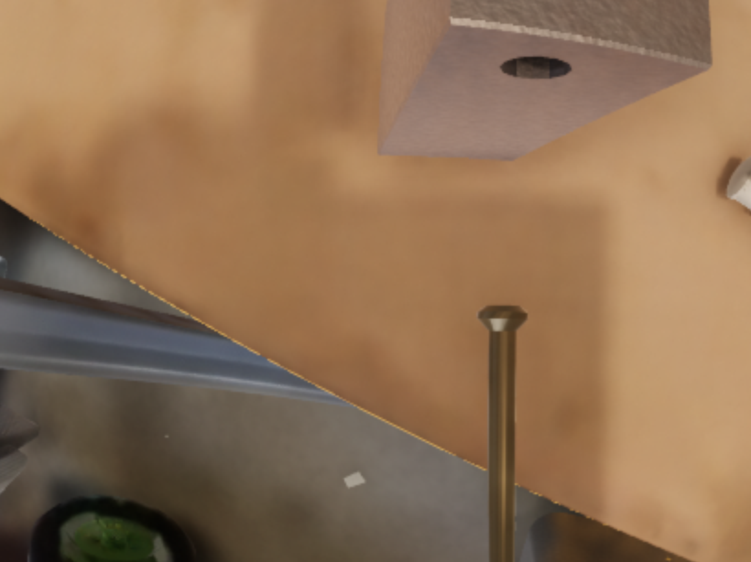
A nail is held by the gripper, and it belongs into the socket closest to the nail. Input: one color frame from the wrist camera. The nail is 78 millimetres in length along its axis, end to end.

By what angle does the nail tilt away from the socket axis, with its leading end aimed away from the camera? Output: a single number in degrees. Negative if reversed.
6
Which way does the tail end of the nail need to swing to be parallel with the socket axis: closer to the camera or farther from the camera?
Farther
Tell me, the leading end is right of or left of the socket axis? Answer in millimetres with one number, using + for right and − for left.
-2.8
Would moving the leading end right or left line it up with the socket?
Right
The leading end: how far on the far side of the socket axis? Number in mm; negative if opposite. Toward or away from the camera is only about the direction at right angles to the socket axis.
-3.6
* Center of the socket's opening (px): (535, 68)
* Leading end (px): (502, 305)
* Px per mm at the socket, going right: 9.9
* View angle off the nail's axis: 88°
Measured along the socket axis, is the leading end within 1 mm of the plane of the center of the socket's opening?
No
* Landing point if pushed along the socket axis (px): (507, 55)
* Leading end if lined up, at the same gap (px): (532, 303)
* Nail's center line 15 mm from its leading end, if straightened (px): (502, 460)
